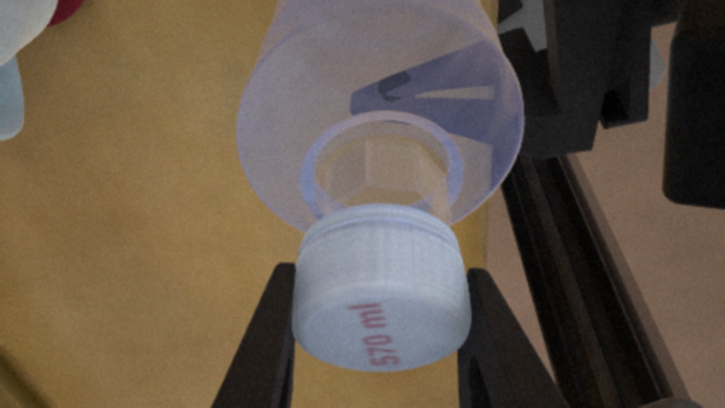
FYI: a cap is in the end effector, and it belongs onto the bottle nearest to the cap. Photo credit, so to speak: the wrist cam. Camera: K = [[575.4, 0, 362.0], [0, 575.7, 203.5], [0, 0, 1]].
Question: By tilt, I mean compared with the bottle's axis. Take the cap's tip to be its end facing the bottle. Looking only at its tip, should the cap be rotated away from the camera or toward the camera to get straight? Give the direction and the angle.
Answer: Away from the camera, 8°

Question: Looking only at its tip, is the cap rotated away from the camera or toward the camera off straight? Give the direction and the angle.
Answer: Toward the camera, 8°

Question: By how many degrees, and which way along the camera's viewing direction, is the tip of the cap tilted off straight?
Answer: 8° toward the camera

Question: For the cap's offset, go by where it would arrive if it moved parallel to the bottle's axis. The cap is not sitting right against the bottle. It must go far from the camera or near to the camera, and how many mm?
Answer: Near to the camera, by 2.1 mm.

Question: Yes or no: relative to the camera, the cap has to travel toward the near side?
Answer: Yes

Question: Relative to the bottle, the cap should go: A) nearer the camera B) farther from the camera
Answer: A

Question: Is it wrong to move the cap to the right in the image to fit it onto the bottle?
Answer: No

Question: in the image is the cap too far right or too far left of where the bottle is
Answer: too far left

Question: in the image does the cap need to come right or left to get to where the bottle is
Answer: right
